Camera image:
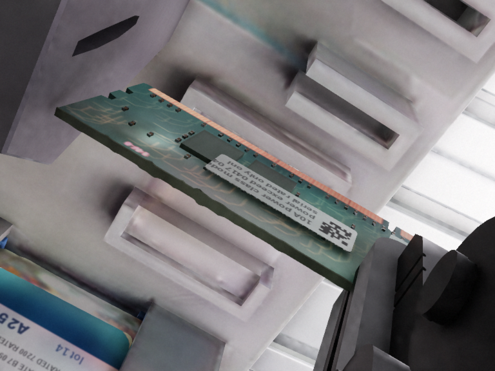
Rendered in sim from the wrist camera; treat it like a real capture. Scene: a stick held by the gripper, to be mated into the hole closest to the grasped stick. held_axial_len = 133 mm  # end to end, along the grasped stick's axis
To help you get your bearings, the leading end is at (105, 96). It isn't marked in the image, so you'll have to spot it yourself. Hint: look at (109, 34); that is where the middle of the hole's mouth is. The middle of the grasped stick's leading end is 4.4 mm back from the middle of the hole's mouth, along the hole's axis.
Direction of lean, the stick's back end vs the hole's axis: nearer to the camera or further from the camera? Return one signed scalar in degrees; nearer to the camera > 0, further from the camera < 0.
+13

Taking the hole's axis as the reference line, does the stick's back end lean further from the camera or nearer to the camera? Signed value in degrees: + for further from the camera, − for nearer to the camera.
-13

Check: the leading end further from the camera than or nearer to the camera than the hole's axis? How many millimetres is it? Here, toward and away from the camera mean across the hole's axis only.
Further, 2.3 mm

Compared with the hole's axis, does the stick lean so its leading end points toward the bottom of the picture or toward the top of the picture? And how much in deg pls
Down, 1°

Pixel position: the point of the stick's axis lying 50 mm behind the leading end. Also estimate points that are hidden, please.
(330, 228)

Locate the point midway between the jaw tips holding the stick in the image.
(413, 319)

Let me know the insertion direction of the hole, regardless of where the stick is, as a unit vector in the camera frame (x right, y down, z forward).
[-0.86, -0.51, -0.11]

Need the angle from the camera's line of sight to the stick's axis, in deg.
66°

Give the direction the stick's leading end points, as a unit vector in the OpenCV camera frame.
[-0.85, -0.50, 0.13]

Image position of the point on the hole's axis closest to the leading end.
(130, 46)

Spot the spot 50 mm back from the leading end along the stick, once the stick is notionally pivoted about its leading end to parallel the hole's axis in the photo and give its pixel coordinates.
(322, 224)

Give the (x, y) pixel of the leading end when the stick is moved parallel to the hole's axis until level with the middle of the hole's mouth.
(84, 84)
